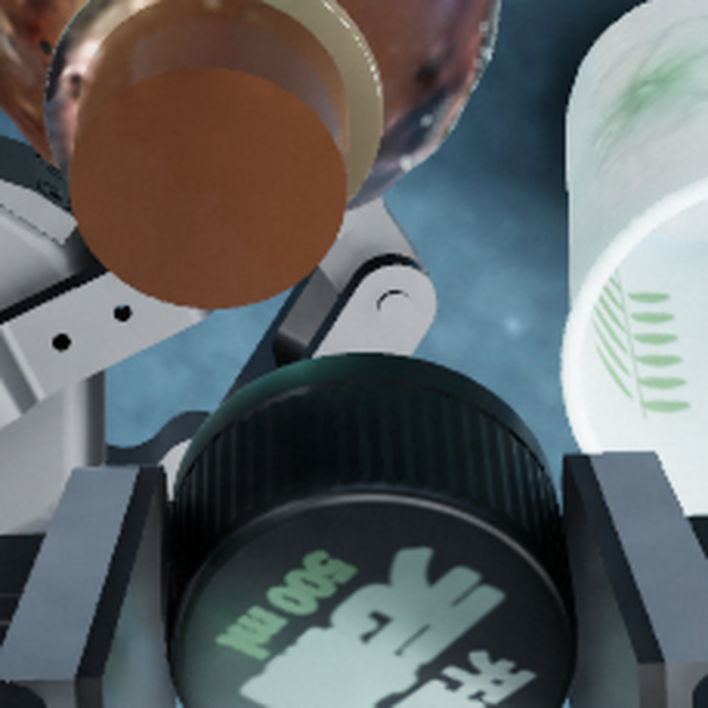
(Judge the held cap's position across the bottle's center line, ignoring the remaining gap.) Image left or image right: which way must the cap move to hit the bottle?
Image left
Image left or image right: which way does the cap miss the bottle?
Image right
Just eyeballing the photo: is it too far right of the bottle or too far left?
It's too far right.
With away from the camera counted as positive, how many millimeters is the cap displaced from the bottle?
12.4 mm
